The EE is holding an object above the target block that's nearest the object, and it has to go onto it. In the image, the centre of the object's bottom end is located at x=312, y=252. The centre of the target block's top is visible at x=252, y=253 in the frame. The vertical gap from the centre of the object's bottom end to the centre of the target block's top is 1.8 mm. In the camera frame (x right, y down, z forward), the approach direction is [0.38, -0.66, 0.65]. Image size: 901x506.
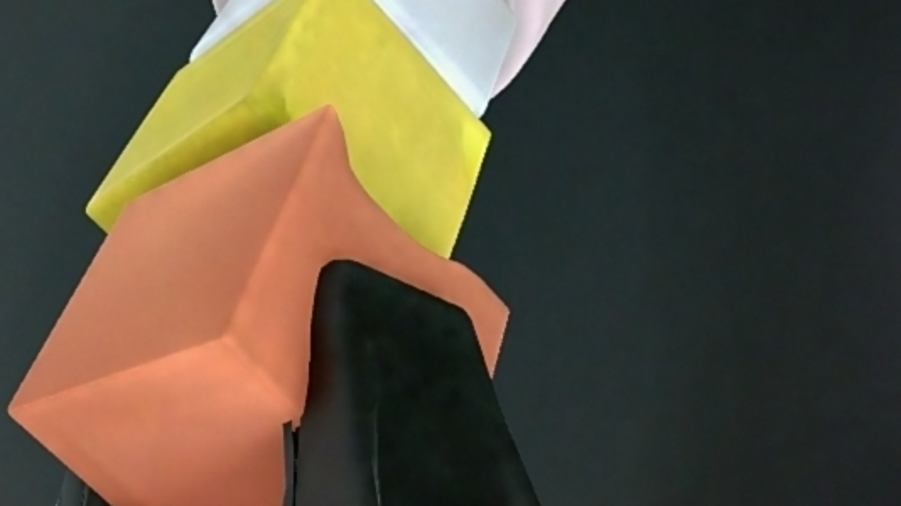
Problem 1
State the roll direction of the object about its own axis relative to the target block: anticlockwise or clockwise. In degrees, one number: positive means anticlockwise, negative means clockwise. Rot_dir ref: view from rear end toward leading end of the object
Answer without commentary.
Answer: -5
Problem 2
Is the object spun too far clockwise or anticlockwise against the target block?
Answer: clockwise
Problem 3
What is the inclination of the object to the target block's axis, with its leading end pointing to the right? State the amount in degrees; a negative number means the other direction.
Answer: -1
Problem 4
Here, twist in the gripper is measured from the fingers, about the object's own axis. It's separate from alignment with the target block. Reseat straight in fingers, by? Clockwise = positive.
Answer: -5°
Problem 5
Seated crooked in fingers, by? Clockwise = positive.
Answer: +5°
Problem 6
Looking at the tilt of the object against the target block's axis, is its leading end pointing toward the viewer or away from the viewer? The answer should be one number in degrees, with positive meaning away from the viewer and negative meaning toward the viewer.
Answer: -2
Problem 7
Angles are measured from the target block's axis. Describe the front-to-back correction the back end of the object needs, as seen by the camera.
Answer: Leaning toward the camera
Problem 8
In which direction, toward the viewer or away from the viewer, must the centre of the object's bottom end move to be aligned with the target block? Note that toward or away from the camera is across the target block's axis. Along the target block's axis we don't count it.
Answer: Away
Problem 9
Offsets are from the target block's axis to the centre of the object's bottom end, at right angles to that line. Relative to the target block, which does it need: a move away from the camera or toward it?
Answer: away
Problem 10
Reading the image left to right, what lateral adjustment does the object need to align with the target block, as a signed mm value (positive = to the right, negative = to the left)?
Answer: -6.7 mm
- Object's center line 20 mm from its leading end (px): x=260, y=374
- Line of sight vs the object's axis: 48°
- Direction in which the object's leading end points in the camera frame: [0.36, -0.69, 0.63]
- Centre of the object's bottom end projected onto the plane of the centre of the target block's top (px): x=317, y=242
